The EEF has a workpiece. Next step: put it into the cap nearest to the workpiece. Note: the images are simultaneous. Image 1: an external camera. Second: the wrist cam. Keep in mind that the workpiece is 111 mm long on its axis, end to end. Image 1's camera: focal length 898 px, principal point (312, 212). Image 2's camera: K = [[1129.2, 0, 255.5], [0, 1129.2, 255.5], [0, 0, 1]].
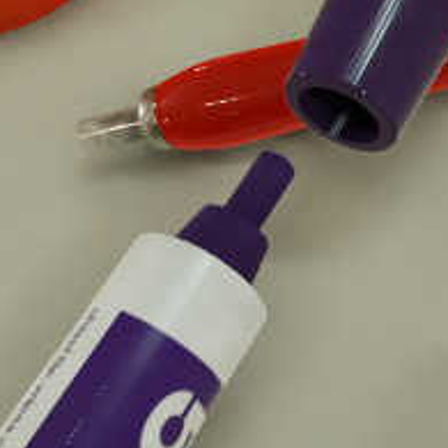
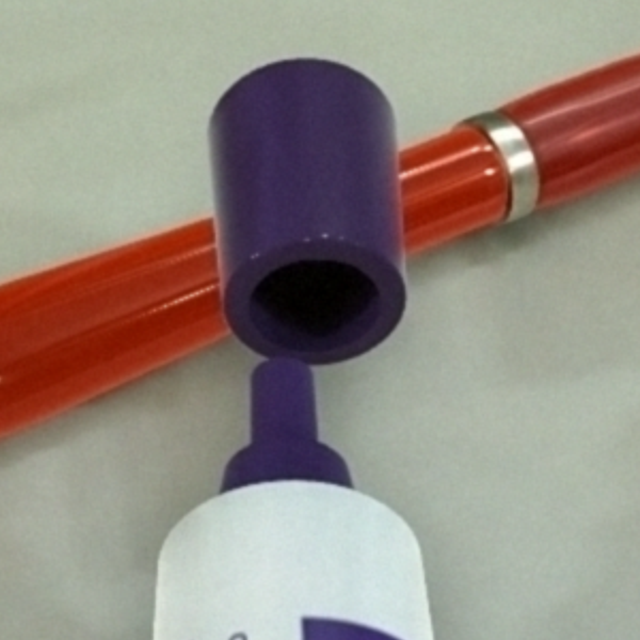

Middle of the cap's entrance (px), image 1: (338, 116)
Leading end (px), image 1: (285, 152)
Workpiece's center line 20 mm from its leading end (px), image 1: (198, 284)
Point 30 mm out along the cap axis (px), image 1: (225, 325)
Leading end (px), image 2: (281, 362)
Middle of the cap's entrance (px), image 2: (314, 307)
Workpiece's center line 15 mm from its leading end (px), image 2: (287, 514)
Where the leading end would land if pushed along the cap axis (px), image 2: (278, 292)
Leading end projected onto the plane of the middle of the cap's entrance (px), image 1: (312, 102)

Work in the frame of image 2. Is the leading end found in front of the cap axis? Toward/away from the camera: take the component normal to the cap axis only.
Yes

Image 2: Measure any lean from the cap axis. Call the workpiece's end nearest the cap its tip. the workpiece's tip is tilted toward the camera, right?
no

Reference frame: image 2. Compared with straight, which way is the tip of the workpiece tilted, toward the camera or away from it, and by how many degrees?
Away from the camera, 6°

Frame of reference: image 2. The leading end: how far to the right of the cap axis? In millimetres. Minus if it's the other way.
-3

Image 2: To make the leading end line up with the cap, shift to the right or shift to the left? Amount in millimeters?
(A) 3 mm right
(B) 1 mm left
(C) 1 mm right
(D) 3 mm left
A
